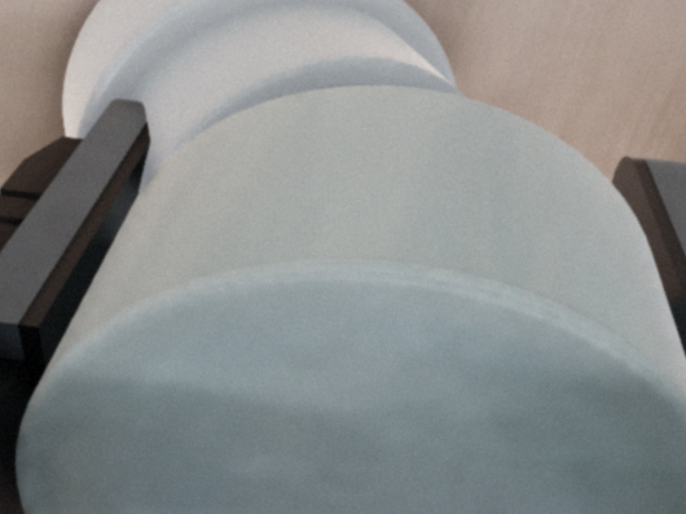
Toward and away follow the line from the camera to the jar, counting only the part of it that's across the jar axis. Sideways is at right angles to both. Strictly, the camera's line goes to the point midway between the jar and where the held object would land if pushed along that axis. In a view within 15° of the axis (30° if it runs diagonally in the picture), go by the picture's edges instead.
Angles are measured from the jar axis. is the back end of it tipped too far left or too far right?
left
